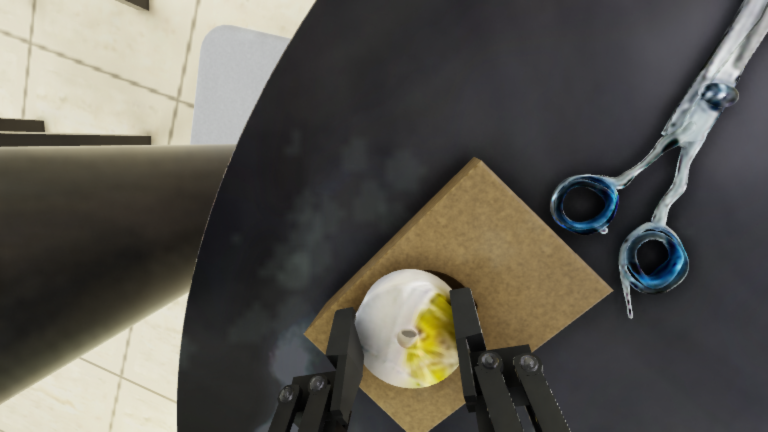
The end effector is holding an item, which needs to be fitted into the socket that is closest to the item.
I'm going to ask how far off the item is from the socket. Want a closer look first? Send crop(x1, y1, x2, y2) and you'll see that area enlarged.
crop(330, 160, 570, 400)
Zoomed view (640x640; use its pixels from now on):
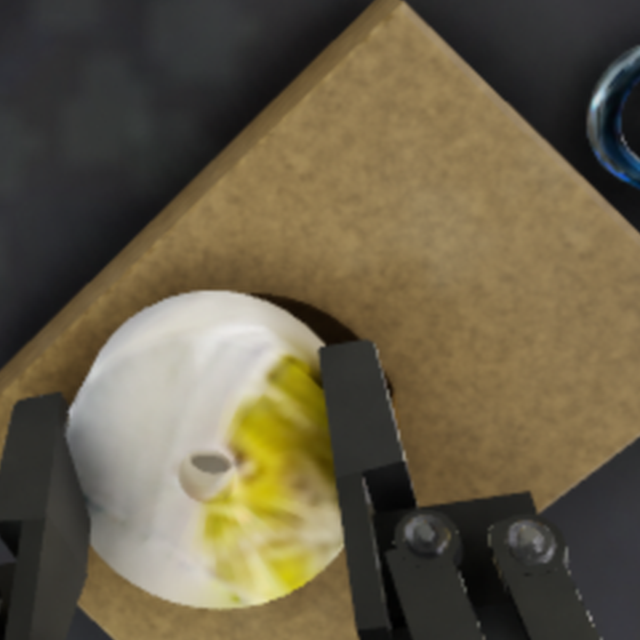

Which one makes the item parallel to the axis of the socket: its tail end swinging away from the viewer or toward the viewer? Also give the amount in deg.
Away, 1.2 deg
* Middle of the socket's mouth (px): [258, 423]
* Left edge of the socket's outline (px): [123, 400]
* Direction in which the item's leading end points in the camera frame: [0.16, -0.18, 0.97]
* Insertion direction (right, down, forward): [0.16, -0.20, 0.97]
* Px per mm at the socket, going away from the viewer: 6.0
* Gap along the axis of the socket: 0.1 cm
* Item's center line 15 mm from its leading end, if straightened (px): [210, 467]
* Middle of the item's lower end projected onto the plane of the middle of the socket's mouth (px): [219, 413]
